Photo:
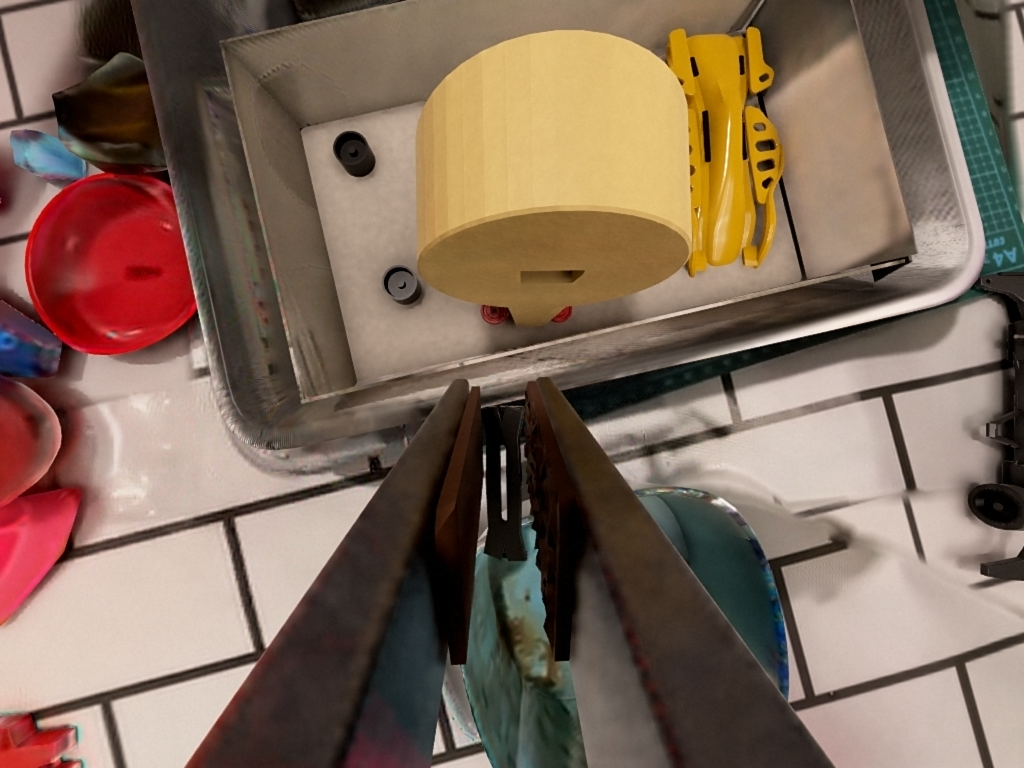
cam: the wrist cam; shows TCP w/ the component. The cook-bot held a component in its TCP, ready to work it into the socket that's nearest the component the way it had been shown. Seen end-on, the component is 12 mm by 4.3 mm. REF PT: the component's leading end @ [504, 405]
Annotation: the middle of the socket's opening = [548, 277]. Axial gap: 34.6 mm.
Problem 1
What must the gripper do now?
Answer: Roll the component 21 degrees clockwise, as seen from its back end. Shift the component 12.6 mm right and 3.1 mm away from the camera. Then slide it straight in.

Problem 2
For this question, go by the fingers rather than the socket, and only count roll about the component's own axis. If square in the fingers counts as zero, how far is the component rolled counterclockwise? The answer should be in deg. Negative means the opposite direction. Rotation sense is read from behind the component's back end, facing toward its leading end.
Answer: 22

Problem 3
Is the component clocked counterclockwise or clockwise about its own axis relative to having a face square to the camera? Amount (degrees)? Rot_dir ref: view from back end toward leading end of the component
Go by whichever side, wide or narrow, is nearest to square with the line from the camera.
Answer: counterclockwise, 22 degrees
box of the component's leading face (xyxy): [480, 404, 524, 405]
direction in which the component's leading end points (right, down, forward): [-0.02, -1.00, 0.00]
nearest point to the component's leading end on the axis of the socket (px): [551, 404]
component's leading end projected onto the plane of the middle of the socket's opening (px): [501, 275]
